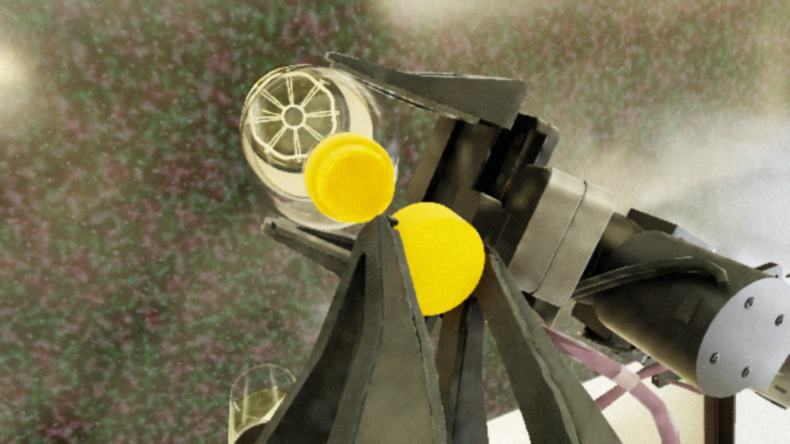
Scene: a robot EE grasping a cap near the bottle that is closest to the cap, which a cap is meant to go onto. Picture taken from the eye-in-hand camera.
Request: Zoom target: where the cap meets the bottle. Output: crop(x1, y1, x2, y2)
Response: crop(250, 80, 520, 350)
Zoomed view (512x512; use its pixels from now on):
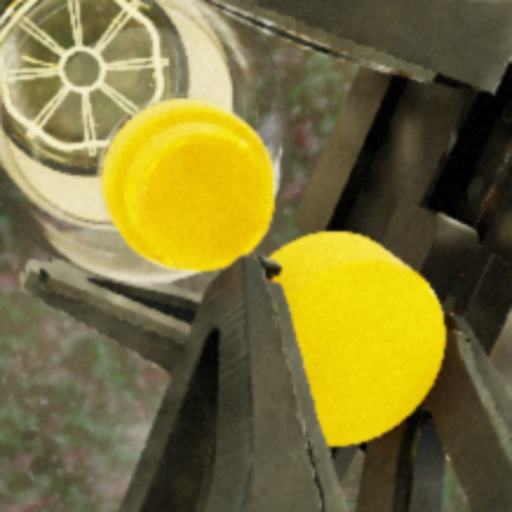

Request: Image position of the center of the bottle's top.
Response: (206, 203)

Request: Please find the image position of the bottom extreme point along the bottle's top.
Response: (207, 272)

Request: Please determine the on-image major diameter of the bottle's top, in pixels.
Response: 144

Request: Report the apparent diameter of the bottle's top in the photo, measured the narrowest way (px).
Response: 135

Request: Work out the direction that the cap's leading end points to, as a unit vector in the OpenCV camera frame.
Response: [-0.35, -0.34, 0.88]

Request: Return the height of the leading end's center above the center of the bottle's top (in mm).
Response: 31

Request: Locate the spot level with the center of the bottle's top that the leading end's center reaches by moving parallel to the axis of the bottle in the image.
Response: (266, 265)

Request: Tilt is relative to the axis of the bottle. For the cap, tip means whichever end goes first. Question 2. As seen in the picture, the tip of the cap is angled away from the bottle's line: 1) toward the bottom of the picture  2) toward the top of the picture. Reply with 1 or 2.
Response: 2

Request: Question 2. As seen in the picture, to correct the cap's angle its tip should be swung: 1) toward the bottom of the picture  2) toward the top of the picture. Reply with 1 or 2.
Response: 1

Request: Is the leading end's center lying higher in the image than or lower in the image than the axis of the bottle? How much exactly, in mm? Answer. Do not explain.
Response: 12 mm lower

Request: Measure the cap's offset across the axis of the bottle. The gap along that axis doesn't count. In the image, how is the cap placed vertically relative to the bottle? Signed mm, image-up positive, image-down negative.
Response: -12 mm

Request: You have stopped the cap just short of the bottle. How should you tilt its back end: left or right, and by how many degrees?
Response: Left, 4.6°

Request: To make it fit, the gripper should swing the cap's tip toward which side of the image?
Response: Right
